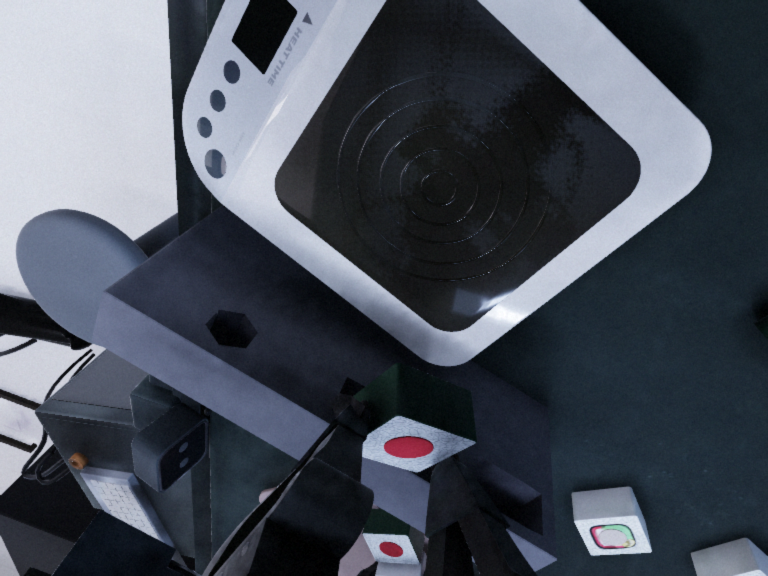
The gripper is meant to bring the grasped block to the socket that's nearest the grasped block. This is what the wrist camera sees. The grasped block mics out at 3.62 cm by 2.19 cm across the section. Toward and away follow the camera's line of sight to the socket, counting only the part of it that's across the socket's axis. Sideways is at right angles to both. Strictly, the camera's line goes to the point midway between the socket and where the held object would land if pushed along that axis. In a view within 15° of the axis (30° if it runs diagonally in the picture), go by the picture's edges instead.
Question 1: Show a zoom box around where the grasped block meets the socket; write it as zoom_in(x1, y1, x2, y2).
zoom_in(200, 280, 470, 550)
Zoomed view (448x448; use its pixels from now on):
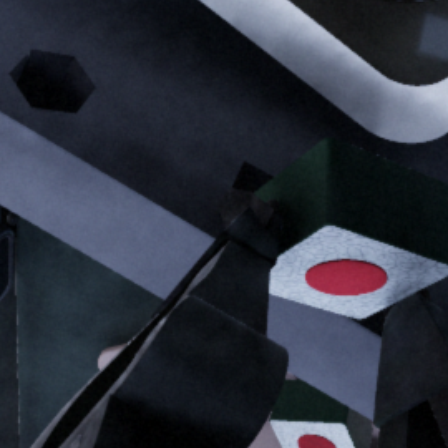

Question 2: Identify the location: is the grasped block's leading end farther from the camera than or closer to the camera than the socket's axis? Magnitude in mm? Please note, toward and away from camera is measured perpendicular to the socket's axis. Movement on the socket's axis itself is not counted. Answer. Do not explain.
Closer, 17.0 mm

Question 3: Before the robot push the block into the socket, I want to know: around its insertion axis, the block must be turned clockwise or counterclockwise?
Clockwise

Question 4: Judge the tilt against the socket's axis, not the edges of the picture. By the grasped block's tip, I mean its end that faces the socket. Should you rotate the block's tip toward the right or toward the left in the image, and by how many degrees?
Toward the right, 9°

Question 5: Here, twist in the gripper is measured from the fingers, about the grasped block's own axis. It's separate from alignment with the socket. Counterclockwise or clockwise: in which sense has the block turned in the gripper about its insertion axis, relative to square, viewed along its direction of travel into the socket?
Counterclockwise

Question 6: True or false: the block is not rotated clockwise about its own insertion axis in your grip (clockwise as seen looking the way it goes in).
True

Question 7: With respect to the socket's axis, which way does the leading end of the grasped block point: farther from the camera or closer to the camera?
Farther

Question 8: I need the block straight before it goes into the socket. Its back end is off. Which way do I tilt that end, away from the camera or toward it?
Away from the camera.
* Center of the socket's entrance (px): [290, 222]
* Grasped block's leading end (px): [300, 261]
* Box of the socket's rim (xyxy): [217, 159, 355, 290]
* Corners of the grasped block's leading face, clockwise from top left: [240, 201], [358, 241], [360, 320], [234, 284]
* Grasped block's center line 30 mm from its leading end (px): [376, 214]
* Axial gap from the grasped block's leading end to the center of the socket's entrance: 10.7 mm
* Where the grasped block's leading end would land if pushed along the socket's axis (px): [280, 282]
